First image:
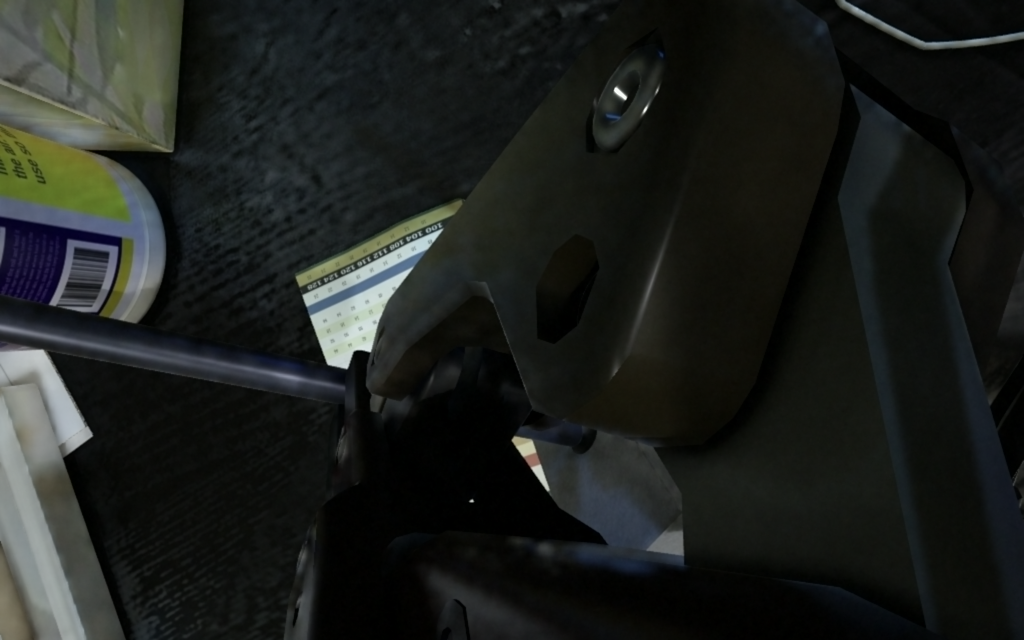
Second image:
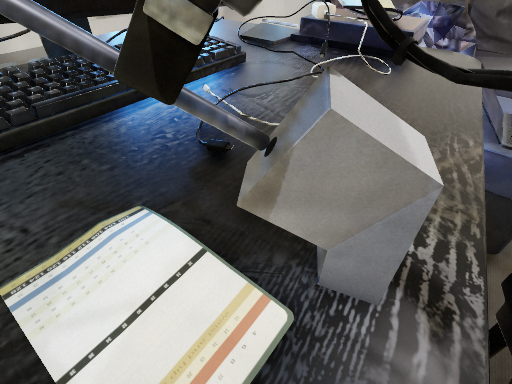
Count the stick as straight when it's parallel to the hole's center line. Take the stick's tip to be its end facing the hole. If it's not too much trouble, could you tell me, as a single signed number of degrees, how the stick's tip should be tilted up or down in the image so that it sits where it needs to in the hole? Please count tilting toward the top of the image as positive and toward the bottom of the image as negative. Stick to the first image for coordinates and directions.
-13°

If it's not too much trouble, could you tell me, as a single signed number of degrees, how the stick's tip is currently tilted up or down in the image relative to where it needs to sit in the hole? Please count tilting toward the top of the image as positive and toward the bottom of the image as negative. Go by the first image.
+13°
